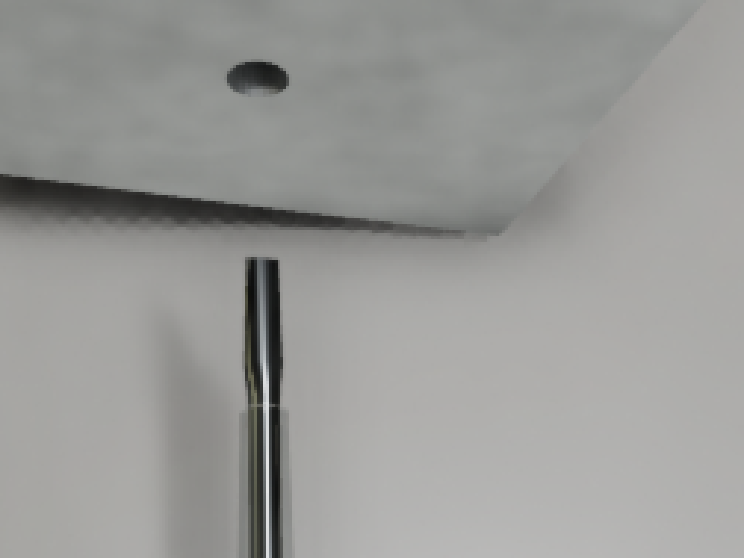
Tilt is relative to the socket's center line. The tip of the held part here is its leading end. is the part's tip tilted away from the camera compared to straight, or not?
no

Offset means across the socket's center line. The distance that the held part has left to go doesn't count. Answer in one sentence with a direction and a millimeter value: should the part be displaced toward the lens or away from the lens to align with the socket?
It should be displaced 1.5 mm away from the lens.

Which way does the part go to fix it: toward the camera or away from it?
Away from the camera, 1.5 mm.
